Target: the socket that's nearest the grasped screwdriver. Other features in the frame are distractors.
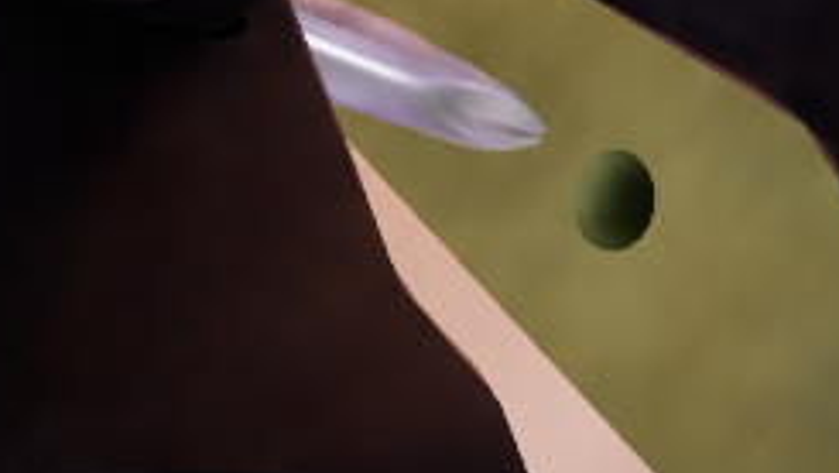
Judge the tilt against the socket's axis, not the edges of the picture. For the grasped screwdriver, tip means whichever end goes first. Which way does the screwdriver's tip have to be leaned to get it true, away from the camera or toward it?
Away
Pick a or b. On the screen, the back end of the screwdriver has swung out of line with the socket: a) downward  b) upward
b
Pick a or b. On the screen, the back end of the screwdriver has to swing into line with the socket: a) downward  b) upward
a
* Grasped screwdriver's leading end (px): (537, 133)
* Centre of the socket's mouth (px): (613, 200)
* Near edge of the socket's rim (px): (653, 211)
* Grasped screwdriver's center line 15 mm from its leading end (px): (369, 64)
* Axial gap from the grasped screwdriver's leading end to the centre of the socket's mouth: 9.7 mm
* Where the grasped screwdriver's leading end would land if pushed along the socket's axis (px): (625, 156)
